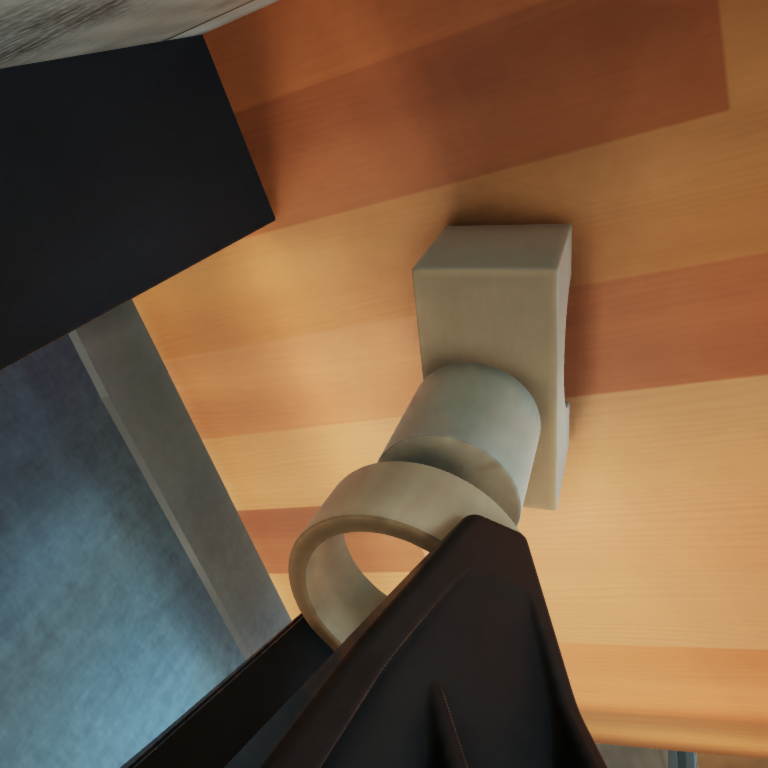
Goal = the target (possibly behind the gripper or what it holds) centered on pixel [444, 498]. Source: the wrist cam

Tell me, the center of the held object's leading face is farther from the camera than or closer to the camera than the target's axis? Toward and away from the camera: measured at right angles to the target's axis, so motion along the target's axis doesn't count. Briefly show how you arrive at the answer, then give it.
Leading end at [424, 551], target at [444, 498]
Gap along the axis ≈ 8.9 mm
Pushed straight on, it lands at [436, 519]
Its miss has a component of 22.0 px farther from the camera
Scale that way ≈ 3.86 px/mm
Offset = 22.0 / 3.86 = 5.7 mm
Final answer: farther

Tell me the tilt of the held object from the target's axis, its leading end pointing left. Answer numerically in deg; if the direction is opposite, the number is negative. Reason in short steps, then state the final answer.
Leading end at [424, 551]
10 mm back along its center line: [404, 589]
If it were straight, that would be at [408, 591]
The difference has a component of 4.7 px left
At about 5.88 px/mm, that's 4.7 / 5.88 = 0.8 mm
Its back end leans asin(0.8 / 10) = 5° that way, so its leading end points right
Final answer: -5
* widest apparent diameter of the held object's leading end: 223 px
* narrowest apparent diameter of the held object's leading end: 151 px
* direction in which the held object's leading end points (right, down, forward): [0.39, -0.48, 0.79]
